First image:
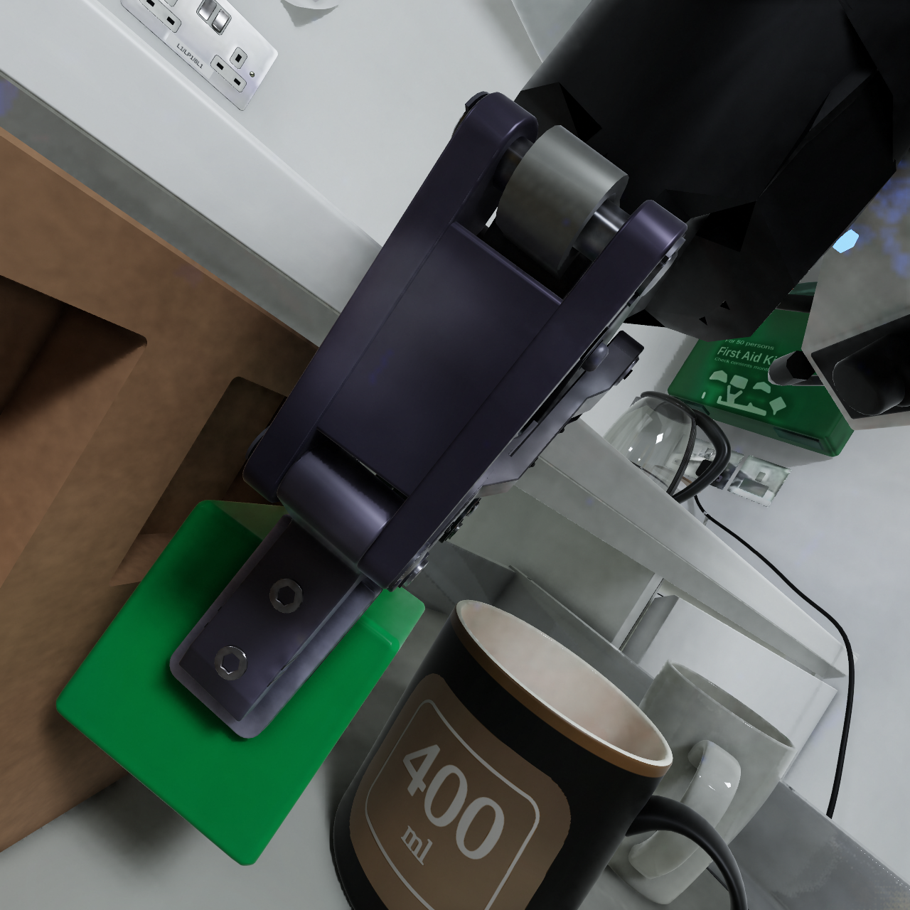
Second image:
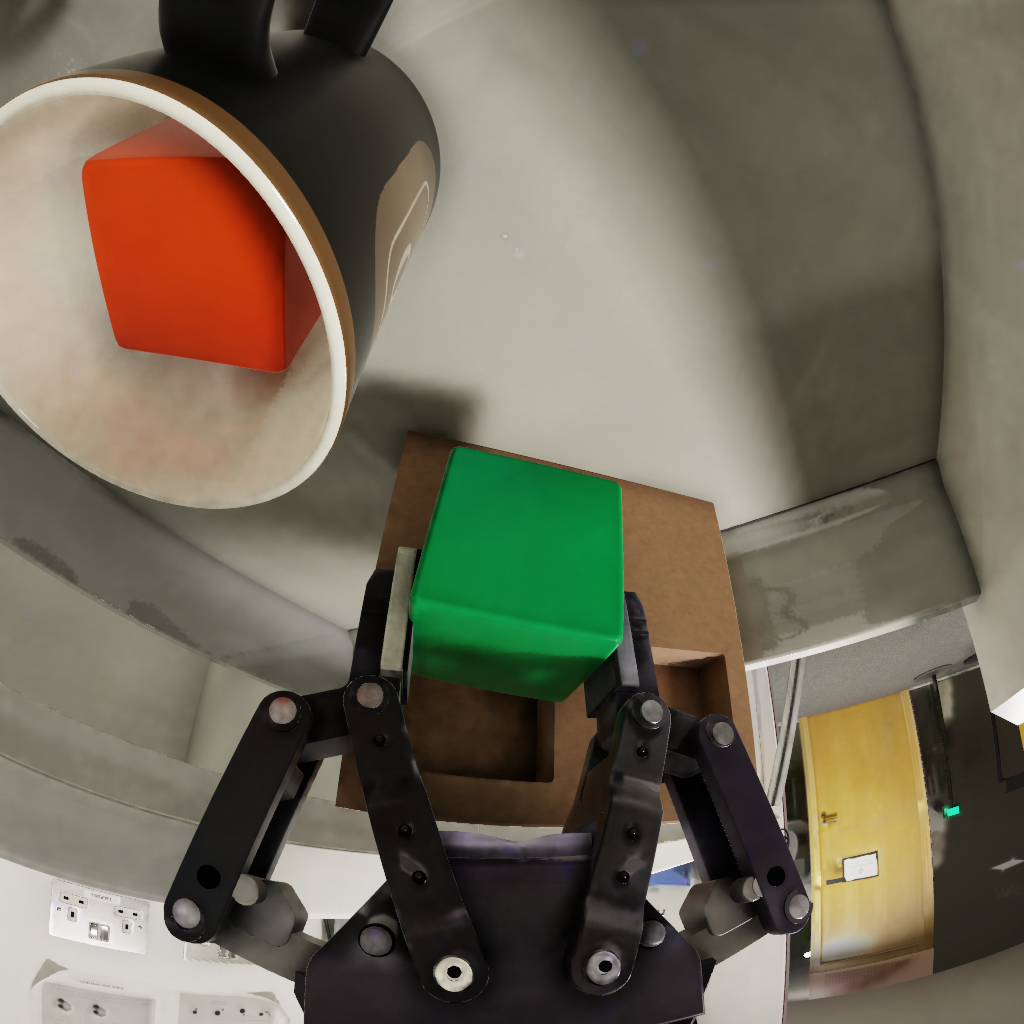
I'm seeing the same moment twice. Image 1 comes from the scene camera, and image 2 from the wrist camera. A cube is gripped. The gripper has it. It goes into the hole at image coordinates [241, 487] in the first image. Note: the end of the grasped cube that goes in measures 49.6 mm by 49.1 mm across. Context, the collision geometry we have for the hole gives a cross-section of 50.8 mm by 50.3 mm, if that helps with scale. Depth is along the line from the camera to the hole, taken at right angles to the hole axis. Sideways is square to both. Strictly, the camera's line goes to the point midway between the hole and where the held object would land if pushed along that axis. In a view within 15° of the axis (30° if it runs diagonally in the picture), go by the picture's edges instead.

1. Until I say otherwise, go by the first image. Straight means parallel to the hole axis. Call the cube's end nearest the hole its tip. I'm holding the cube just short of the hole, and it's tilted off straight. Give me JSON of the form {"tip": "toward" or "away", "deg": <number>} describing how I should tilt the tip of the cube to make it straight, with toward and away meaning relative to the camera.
{"tip": "away", "deg": 6}
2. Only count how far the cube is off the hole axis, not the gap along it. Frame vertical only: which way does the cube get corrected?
Toward the top
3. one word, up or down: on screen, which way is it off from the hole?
down
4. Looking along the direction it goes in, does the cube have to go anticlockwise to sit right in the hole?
Yes
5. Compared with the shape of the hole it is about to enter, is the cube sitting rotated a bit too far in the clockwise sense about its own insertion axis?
Yes
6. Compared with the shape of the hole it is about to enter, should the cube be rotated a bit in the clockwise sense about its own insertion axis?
No
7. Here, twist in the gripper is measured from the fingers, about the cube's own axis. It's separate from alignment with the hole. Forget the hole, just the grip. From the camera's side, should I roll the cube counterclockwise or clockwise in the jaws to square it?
counterclockwise
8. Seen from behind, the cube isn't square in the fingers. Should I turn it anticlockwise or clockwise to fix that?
anticlockwise
